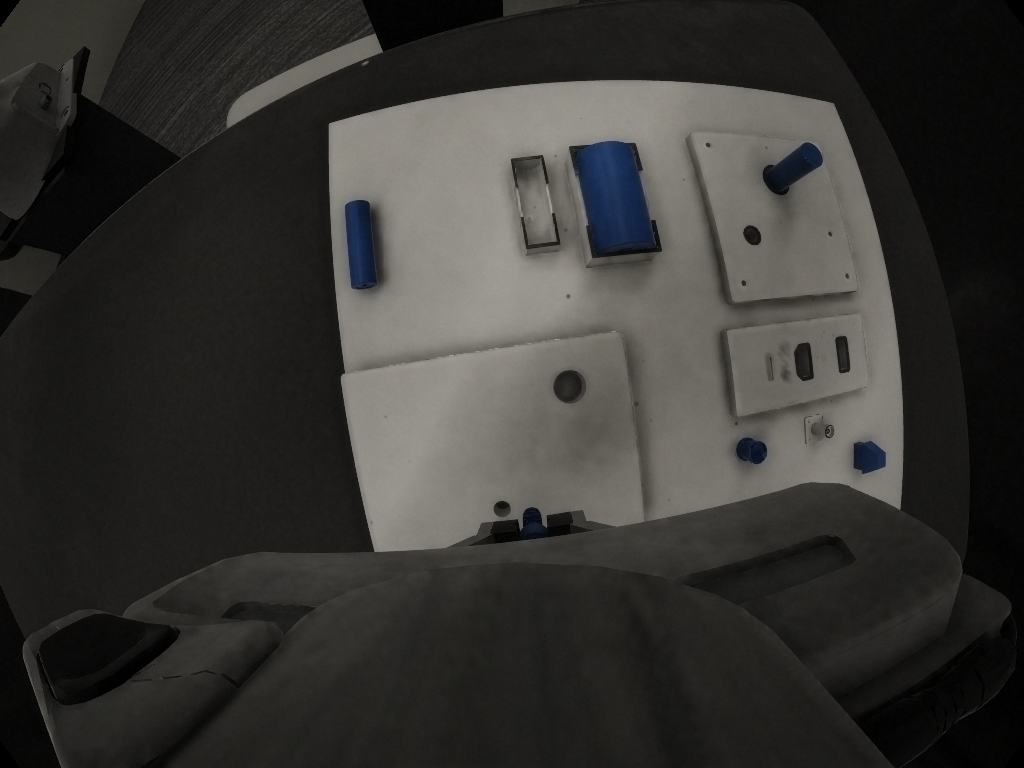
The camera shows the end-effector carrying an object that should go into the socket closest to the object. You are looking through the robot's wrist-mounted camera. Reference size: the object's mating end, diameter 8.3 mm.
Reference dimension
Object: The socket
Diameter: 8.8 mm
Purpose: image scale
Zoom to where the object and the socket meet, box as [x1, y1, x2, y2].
[450, 450, 570, 570]
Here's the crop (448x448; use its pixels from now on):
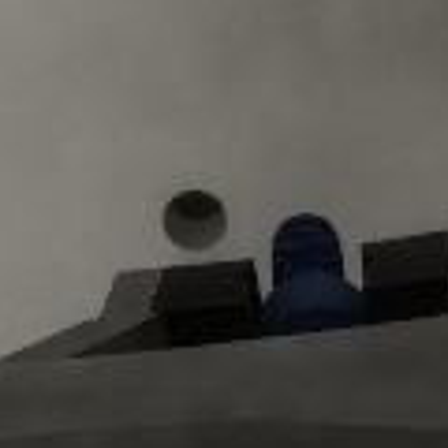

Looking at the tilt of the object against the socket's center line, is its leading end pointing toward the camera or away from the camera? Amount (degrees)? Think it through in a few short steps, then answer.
If it were straight, the object would be seen about 19° from end-on
It's seen about 25° from end-on
Its back end leans 25 - 19 = 6° away from the camera, so its leading end points toward the camera
=> 6 degrees toward

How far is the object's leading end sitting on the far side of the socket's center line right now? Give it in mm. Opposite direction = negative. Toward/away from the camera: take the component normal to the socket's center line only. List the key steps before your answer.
Leading end at (306, 244), socket at (194, 220)
Gap along the axis ≈ 34.5 mm
Pushed straight in, it lands at (294, 164)
Its miss has a component of 53.5 px toward the camera
Scale that way ≈ 6.75 px/mm
Offset = 53.5 / 6.75 = 7.9 mm
=> -7.9
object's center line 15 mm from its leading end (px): (313, 301)
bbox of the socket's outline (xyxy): [163, 191, 226, 250]
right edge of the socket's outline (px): (226, 220)
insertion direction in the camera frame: [0.00, -0.02, 1.00]
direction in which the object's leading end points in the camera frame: [-0.01, -0.13, 0.99]
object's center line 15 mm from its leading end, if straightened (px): (312, 287)
